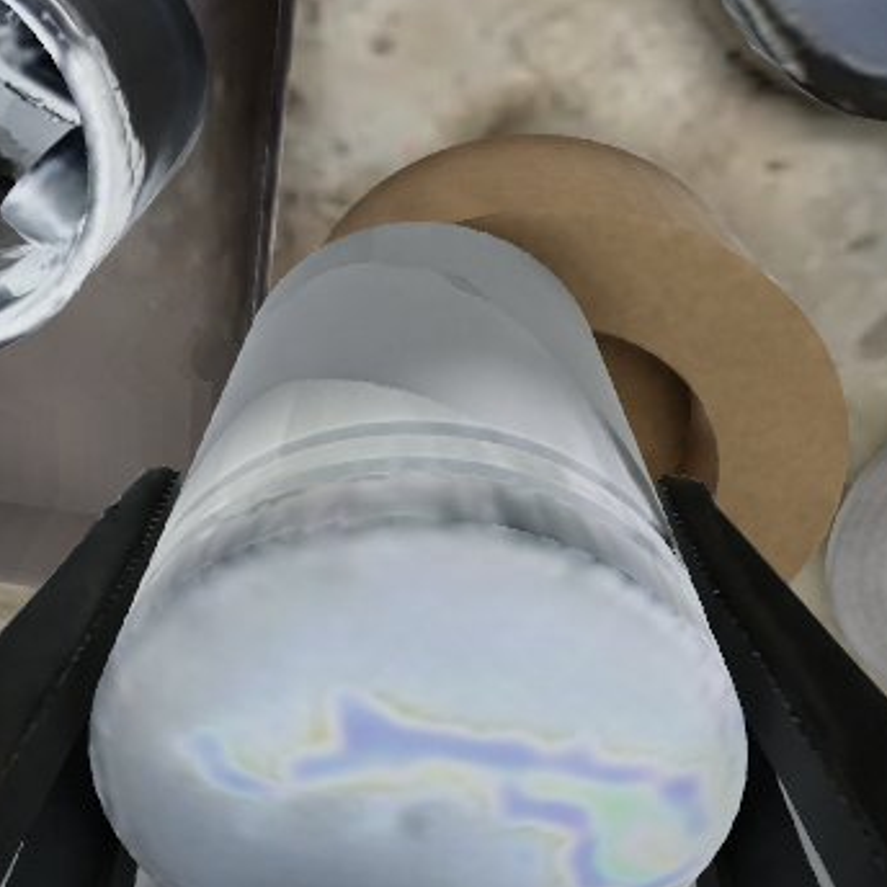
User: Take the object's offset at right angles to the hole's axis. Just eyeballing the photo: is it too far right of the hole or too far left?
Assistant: It's too far left.
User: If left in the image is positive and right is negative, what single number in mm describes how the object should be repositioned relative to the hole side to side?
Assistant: -19.6 mm
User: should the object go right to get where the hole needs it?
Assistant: yes
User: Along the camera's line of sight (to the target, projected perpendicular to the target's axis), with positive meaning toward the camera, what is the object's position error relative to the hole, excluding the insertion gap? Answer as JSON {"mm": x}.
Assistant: {"mm": 22.7}
